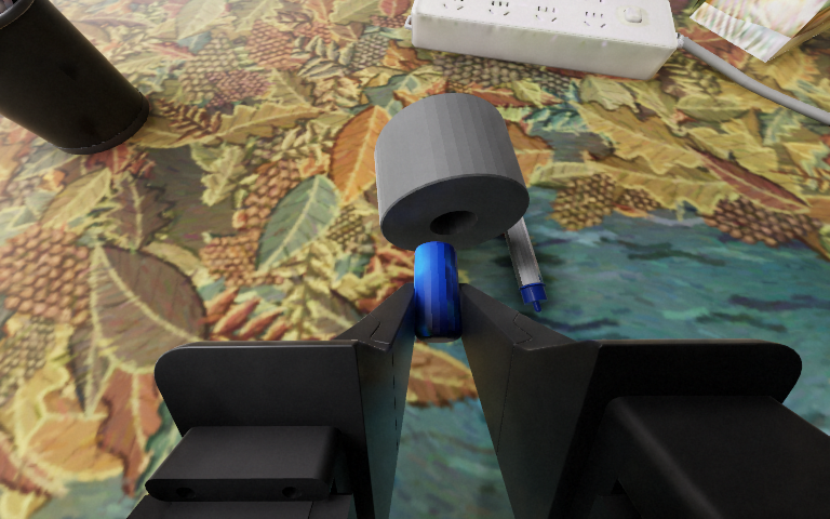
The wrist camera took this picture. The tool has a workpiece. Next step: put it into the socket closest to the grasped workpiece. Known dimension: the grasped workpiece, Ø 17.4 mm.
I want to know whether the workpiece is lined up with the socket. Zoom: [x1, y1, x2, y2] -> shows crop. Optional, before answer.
[350, 150, 550, 350]
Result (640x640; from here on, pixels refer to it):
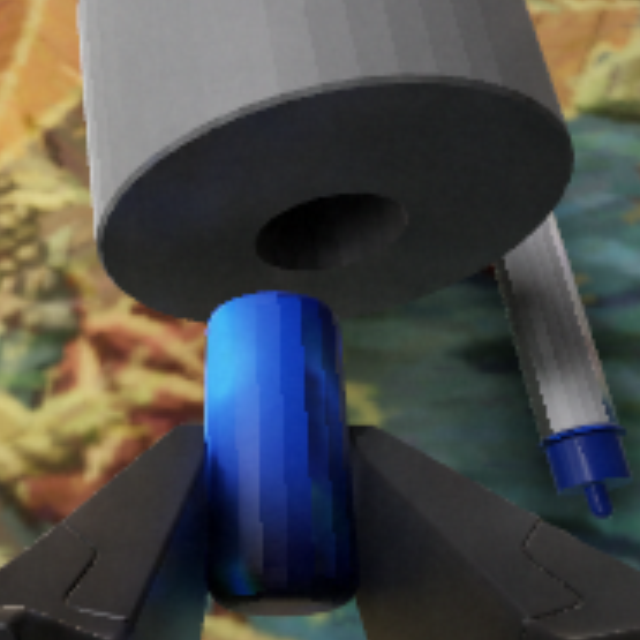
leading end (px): (272, 323)
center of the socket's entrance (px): (330, 235)
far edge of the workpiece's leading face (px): (279, 352)
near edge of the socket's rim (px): (326, 195)
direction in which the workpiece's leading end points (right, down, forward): [0.00, -0.90, 0.44]
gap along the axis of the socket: 14.2 mm
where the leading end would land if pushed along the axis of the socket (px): (257, 229)

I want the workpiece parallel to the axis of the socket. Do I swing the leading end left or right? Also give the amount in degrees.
6° left

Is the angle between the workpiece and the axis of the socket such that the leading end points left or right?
right

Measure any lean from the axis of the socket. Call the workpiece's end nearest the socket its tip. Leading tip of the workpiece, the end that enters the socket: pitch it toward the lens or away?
Toward the lens

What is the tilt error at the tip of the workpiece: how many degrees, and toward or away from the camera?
6° away from the camera

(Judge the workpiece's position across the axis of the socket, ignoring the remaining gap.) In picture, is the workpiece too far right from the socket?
No

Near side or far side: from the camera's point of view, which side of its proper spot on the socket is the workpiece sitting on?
Near side

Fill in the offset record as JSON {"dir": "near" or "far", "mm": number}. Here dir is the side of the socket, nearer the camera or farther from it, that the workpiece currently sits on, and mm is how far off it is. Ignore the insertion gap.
{"dir": "near", "mm": 5.9}
